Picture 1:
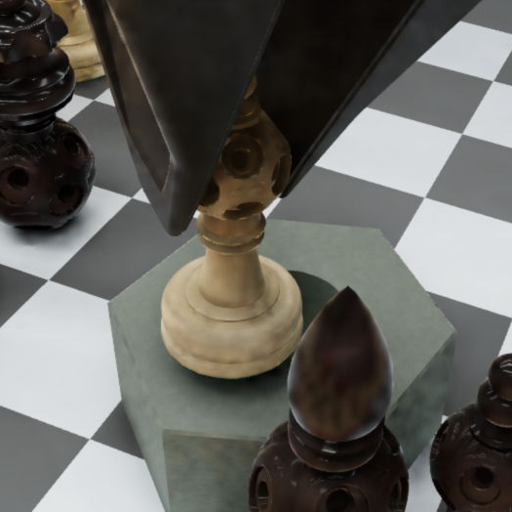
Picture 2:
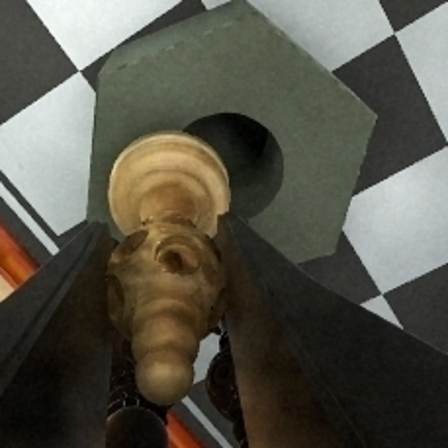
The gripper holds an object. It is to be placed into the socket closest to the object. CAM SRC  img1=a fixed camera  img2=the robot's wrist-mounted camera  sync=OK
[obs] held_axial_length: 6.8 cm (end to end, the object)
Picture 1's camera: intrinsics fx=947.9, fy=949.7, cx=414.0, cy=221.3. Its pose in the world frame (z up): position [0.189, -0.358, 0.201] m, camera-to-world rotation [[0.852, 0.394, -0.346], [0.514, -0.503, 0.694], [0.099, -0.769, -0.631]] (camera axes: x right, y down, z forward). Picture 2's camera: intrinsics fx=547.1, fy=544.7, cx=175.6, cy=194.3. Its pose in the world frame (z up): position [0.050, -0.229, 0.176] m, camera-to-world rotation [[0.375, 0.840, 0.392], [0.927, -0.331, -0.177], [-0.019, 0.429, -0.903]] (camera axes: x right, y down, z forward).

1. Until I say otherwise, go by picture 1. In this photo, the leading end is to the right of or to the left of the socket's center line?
Left
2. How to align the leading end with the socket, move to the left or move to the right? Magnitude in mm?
Right, 10.5 mm
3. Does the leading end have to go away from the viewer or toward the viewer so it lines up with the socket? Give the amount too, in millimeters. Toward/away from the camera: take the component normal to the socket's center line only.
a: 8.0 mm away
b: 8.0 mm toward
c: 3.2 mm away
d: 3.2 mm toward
a
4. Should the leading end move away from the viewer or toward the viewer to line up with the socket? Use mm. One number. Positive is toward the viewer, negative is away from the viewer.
-8.0
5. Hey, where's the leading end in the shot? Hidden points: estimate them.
(233, 329)
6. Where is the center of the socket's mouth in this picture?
(284, 316)
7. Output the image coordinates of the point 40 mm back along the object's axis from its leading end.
(230, 171)
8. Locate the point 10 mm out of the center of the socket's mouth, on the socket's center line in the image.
(284, 282)
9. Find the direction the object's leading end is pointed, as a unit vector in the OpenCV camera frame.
[-0.10, 0.77, 0.62]
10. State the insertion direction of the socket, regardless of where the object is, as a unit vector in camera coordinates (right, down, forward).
[-0.10, 0.77, 0.63]
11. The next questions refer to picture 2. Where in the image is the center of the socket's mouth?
(224, 171)
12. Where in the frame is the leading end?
(170, 185)
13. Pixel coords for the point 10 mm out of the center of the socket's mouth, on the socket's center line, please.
(227, 188)
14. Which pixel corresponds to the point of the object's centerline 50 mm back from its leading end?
(164, 316)
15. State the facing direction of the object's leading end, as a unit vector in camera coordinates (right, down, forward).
[0.01, -0.43, 0.90]
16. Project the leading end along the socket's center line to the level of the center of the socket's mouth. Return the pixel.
(171, 177)
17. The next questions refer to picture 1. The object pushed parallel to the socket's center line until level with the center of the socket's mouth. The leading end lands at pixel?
(234, 344)
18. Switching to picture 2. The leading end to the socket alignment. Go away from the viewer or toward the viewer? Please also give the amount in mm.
Toward, 1.1 mm
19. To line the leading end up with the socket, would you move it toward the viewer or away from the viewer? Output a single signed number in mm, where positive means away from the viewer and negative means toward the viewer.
-1.1
